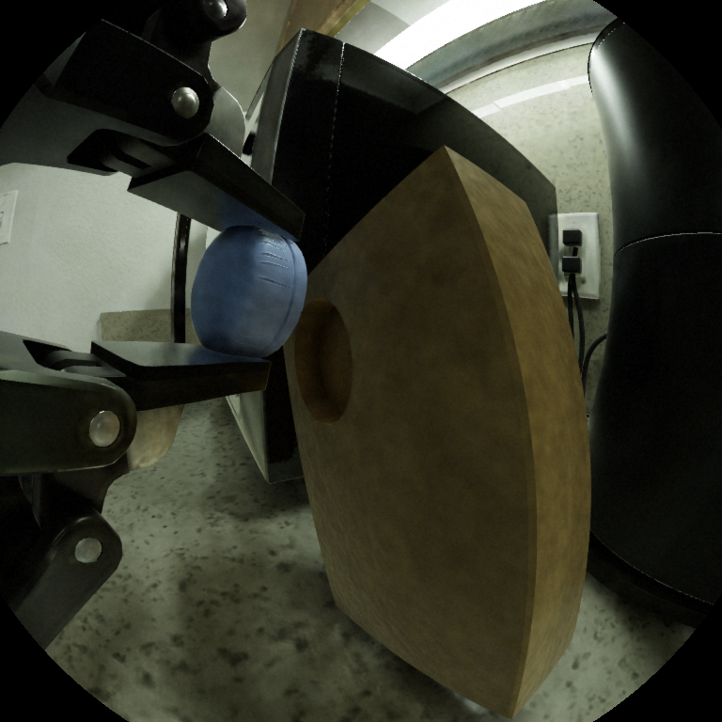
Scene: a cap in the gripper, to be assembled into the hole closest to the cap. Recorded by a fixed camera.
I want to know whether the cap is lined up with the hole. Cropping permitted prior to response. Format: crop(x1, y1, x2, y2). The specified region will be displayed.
crop(70, 190, 430, 550)
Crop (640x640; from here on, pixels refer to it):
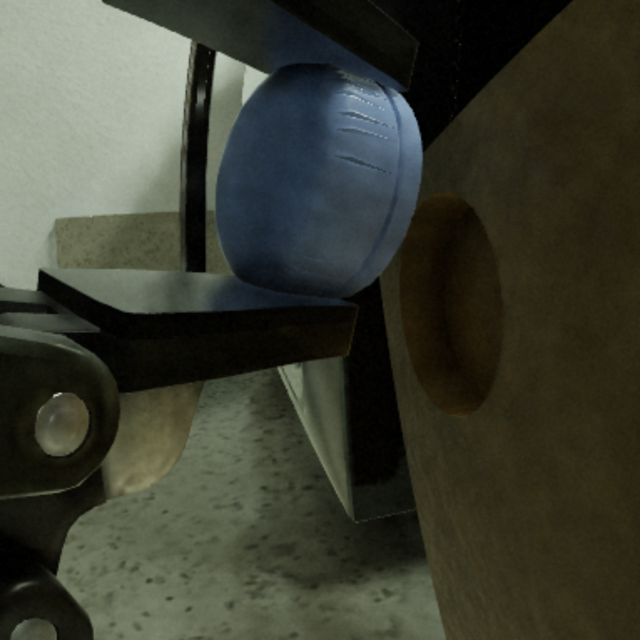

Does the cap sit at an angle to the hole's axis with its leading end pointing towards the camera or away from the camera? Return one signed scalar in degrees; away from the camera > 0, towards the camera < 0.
+22.0

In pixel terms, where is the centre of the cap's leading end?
(344, 187)

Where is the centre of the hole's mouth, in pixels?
(441, 304)

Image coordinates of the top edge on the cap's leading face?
(359, 84)

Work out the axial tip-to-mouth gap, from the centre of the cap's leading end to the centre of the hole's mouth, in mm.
15 mm

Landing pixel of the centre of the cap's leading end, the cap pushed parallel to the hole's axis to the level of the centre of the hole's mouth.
(434, 190)

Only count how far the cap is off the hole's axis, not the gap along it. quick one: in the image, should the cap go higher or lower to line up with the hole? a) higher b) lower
b

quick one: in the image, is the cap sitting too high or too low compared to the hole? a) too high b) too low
a

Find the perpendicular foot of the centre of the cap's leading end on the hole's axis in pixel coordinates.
(350, 311)

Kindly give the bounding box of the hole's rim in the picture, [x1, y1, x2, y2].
[399, 192, 502, 416]

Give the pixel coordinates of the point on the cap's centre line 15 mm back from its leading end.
(254, 165)

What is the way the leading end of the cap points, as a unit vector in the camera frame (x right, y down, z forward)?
[0.55, 0.05, 0.84]

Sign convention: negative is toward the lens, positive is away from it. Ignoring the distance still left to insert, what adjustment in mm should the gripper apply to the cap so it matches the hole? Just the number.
-2

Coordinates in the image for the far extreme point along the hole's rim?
(399, 295)

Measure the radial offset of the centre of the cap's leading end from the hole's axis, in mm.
18 mm
